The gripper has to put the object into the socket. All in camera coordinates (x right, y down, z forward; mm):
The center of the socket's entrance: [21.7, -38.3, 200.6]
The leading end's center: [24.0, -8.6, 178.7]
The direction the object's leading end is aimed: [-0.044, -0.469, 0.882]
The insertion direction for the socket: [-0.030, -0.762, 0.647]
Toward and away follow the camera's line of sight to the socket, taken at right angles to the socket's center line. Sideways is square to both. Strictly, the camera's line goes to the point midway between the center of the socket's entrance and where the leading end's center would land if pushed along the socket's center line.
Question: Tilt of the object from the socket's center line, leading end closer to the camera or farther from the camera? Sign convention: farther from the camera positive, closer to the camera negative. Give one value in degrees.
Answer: 21

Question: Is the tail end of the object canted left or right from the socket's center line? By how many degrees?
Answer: 5° right

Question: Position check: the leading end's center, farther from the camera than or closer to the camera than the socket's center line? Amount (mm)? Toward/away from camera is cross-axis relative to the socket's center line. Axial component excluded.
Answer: 2.6 mm farther

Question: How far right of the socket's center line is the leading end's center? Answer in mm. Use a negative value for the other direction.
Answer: 0.6
